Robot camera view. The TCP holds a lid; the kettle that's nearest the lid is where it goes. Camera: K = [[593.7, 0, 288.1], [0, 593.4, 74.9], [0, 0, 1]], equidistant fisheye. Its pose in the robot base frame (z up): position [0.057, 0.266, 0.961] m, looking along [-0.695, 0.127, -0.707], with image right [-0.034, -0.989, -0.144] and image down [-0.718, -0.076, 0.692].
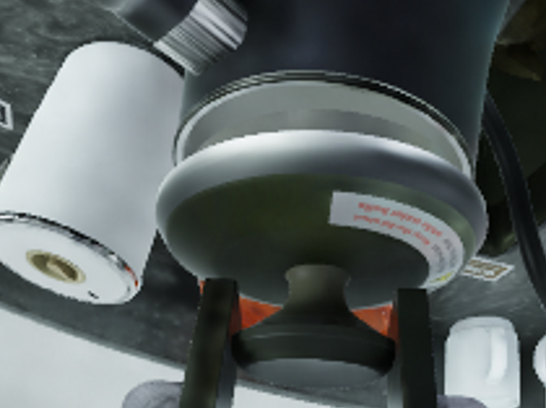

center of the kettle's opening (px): [321, 187]
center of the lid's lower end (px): [322, 192]
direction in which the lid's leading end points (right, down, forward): [0.07, -0.74, 0.67]
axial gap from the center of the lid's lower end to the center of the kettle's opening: 0.41 cm
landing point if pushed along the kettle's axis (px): [324, 179]
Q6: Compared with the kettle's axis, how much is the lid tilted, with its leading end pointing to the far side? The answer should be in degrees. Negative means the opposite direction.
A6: -4
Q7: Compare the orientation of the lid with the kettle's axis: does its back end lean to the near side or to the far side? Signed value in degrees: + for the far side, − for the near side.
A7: 4
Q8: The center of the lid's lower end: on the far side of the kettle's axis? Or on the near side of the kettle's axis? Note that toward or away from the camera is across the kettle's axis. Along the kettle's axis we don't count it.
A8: near side
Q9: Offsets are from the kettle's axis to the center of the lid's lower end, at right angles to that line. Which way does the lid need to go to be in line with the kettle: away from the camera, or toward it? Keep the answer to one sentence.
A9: It needs to go away from the camera.
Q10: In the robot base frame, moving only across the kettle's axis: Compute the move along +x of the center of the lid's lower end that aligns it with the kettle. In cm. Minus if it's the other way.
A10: -0.36
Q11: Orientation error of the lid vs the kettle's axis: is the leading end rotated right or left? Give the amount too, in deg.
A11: left, 4 deg
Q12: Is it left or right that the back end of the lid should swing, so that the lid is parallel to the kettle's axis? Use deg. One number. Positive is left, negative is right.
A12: 4
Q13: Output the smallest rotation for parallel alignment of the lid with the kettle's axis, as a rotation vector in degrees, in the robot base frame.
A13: [-4, 4, 0]
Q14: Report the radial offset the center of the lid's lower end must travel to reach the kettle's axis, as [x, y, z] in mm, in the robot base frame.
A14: [-3.6, 0.7, 0.0]
